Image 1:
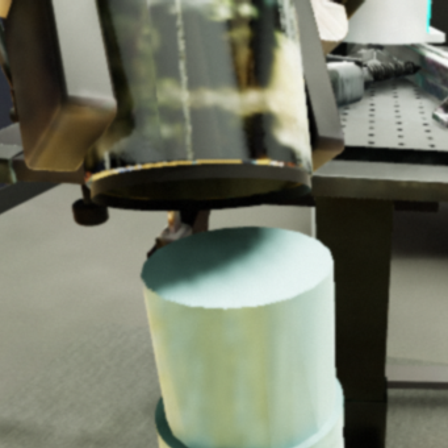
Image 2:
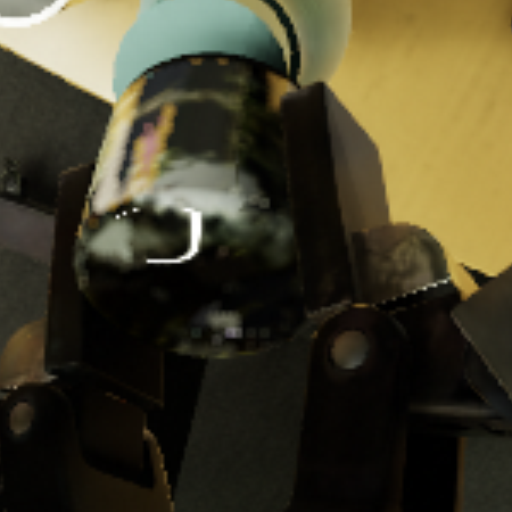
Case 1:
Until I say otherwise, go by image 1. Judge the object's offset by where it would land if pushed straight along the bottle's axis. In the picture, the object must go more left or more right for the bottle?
More right
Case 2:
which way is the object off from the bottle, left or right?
left
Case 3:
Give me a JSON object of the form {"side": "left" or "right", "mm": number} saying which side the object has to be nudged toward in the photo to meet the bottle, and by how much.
{"side": "right", "mm": 4}
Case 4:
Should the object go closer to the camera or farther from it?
Closer
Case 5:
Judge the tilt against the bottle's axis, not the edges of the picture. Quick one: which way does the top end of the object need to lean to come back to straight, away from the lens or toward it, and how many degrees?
Toward the lens, 28°
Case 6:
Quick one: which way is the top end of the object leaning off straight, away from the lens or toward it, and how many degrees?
Away from the lens, 28°
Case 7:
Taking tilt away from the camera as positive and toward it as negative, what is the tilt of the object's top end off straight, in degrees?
+28°
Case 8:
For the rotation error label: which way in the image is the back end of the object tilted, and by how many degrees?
Left, 2°
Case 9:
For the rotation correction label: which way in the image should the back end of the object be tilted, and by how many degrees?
Right, 2°
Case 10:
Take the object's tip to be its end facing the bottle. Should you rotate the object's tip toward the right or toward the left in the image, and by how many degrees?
Toward the left, 2°
